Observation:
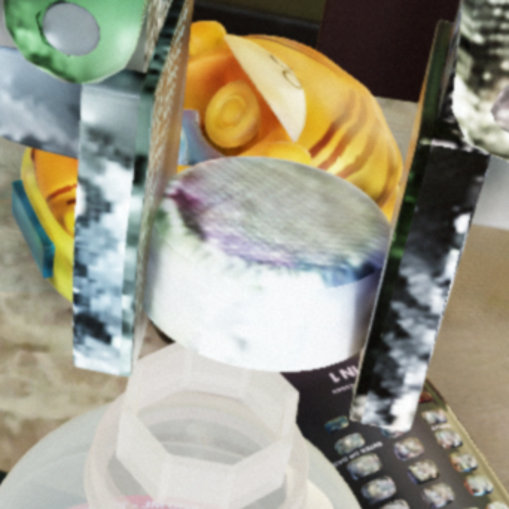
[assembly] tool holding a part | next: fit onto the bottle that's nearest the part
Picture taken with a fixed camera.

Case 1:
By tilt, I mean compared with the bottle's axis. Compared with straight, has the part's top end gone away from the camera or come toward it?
Away
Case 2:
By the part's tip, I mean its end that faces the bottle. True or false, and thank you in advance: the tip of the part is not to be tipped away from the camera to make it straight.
False
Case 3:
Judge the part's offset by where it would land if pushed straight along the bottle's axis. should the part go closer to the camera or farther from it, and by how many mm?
closer to the camera, 3 mm
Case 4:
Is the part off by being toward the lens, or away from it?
Away from the lens, 3 mm.
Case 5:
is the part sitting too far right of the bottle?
yes
